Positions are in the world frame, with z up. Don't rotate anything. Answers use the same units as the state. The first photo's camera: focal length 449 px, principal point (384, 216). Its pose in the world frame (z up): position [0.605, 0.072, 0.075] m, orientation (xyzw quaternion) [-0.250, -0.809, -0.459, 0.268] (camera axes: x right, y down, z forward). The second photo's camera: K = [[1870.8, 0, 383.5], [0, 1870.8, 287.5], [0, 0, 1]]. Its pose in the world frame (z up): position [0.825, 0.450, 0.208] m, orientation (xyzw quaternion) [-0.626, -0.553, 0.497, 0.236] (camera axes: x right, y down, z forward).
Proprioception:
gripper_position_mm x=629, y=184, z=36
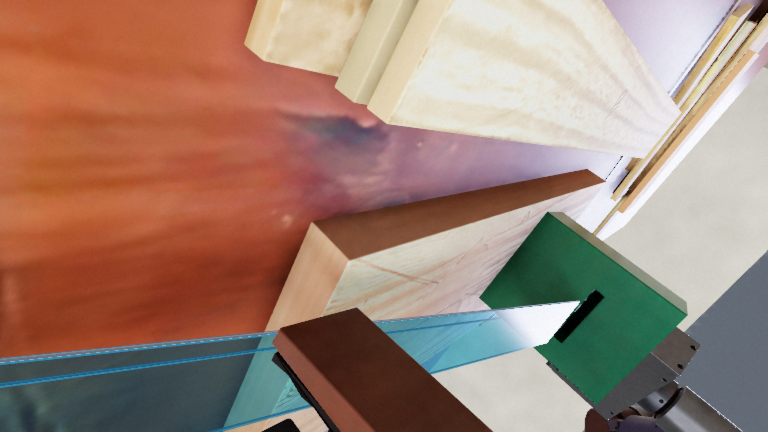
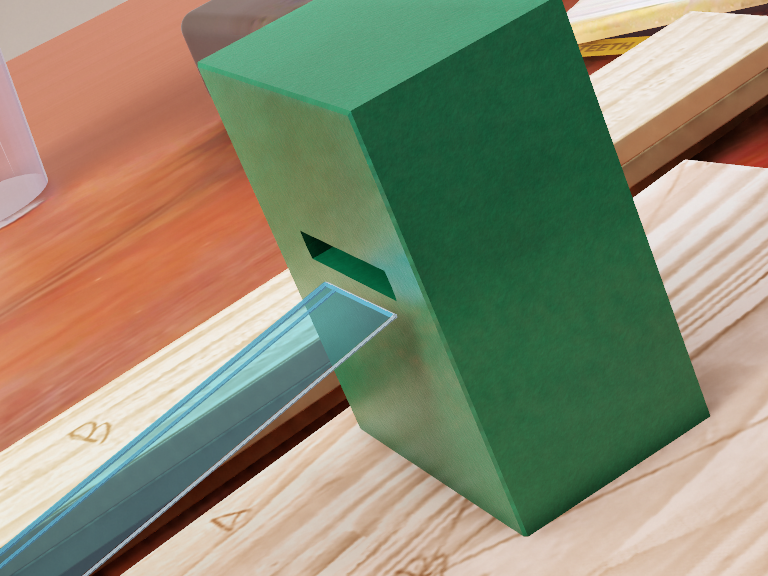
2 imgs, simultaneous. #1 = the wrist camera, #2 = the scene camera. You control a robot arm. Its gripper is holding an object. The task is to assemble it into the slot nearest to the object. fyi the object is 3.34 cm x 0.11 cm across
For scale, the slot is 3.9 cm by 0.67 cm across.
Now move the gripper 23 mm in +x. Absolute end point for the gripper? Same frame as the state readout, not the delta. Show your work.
Now at x=629, y=184, z=36
Move by x=23, y=0, z=0
x: 629 + 23 = 652
y: 184 + 0 = 184
z: 36 + 0 = 36
Answer: x=652, y=184, z=36
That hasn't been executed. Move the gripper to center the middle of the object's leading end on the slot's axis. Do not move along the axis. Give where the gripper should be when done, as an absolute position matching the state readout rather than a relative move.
x=623, y=180, z=40
